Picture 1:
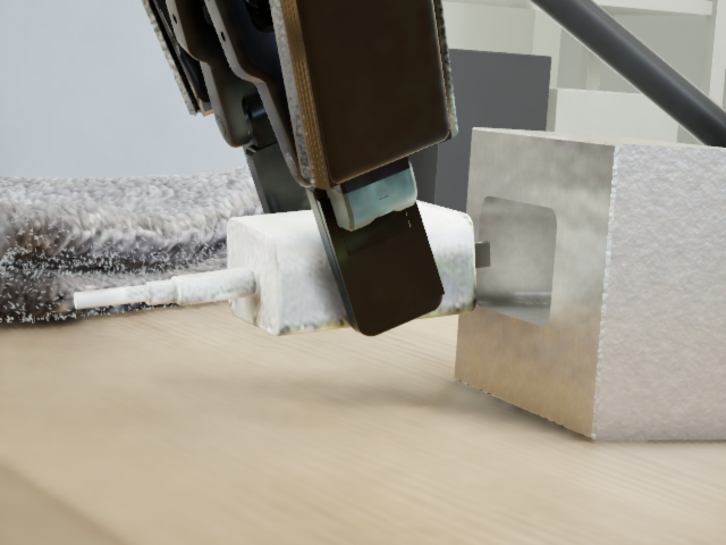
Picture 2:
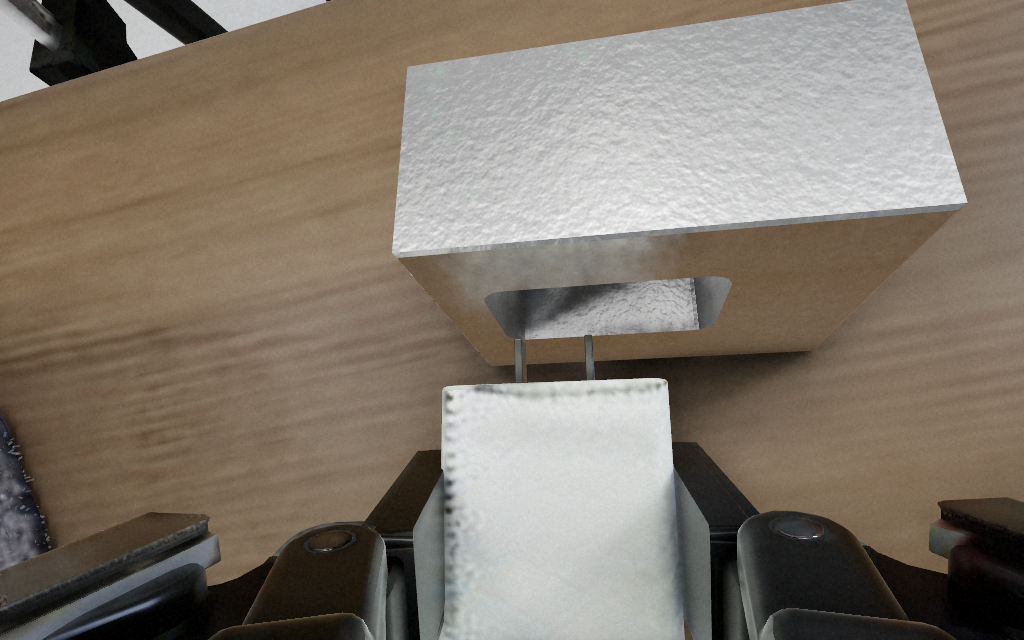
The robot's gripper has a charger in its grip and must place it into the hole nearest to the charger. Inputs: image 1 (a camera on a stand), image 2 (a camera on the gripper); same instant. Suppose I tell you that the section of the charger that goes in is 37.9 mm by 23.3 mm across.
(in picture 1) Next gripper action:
Swing the charger's rear end 7.6 degrees up in the image, pivoting on its leading end. Shift the charger 2 mm down in the image and 9 mm closer to the camera. Then push it straight in.
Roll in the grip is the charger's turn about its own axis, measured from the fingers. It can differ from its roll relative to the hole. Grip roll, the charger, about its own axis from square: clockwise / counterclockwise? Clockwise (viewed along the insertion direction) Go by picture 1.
counterclockwise
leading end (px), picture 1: x=478, y=250
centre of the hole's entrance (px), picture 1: x=514, y=259
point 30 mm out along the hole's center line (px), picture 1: x=394, y=255
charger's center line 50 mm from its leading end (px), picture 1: x=278, y=272
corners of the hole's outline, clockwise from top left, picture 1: x=481, y=194, x=558, y=209, x=549, y=329, x=473, y=304
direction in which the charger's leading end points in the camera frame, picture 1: [0.94, -0.10, 0.33]
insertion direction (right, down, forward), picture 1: [0.93, 0.03, 0.35]
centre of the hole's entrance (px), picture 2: x=605, y=312
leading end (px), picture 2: x=554, y=338
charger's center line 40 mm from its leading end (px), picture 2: x=561, y=571
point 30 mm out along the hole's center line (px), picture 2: x=614, y=479
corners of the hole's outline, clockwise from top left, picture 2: x=478, y=293, x=736, y=274, x=713, y=329, x=509, y=340
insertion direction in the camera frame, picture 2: [0.00, -0.94, 0.34]
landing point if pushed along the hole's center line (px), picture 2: x=553, y=314
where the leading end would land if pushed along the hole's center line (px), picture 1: x=497, y=250
